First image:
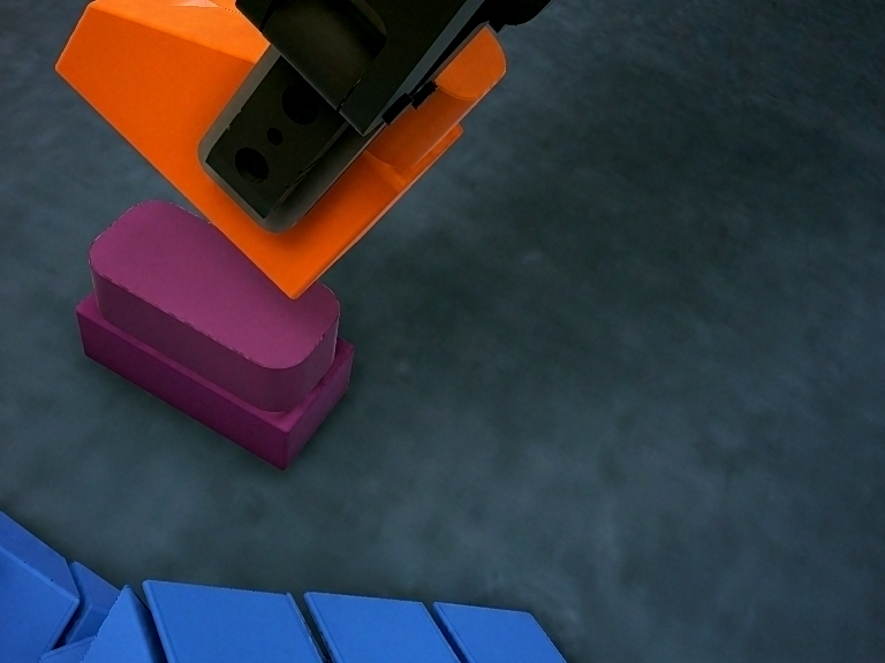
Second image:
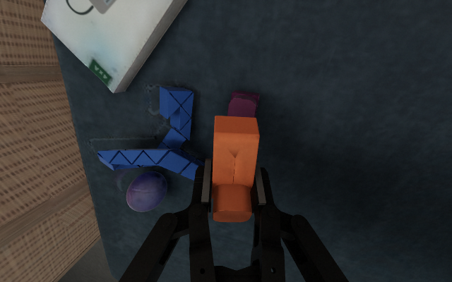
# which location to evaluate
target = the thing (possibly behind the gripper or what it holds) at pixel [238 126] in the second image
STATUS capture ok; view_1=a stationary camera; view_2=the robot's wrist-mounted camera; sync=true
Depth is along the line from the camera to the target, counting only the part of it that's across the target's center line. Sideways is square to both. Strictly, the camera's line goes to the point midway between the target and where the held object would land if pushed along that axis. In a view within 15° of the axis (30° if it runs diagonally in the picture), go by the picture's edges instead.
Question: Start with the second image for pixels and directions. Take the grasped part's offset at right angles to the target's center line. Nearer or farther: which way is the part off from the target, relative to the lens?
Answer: Farther
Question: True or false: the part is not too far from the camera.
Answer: False
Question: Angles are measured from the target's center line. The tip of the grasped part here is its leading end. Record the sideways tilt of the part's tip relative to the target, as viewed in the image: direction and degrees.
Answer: Left, 19°
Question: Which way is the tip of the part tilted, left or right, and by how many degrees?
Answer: Left, 19 degrees
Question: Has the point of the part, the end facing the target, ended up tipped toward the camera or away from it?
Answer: Toward the camera
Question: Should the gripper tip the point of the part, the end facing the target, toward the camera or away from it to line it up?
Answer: Away from it
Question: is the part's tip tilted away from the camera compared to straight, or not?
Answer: no
